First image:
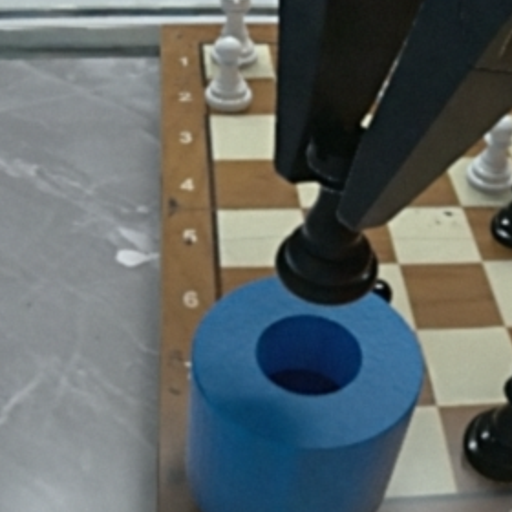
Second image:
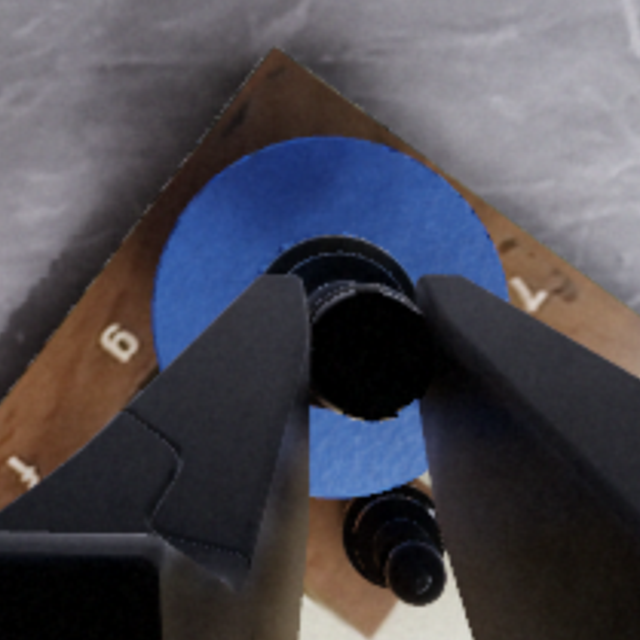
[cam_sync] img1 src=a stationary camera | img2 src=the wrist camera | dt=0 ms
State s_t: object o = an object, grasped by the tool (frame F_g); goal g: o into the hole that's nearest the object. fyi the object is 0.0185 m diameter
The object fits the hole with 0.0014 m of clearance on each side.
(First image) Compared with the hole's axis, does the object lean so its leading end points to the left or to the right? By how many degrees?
0°
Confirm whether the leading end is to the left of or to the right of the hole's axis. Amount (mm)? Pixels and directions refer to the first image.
1 mm right
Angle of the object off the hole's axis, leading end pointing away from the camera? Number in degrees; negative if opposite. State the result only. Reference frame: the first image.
0
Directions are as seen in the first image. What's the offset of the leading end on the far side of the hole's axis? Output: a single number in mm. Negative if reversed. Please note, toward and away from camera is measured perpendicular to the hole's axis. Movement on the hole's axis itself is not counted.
-3
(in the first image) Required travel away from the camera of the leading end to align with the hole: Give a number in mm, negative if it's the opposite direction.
+3
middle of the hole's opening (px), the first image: (309, 353)
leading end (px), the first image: (325, 272)
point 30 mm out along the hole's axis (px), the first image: (327, 238)
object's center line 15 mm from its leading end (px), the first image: (336, 205)
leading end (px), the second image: (334, 319)
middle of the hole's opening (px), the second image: (330, 314)
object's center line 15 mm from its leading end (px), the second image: (351, 337)
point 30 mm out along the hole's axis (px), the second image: (362, 344)
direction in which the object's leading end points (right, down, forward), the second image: [0.04, 0.11, 0.99]
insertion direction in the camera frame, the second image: [0.04, 0.11, 0.99]
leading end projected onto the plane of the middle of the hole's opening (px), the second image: (312, 299)
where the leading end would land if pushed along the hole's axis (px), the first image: (310, 365)
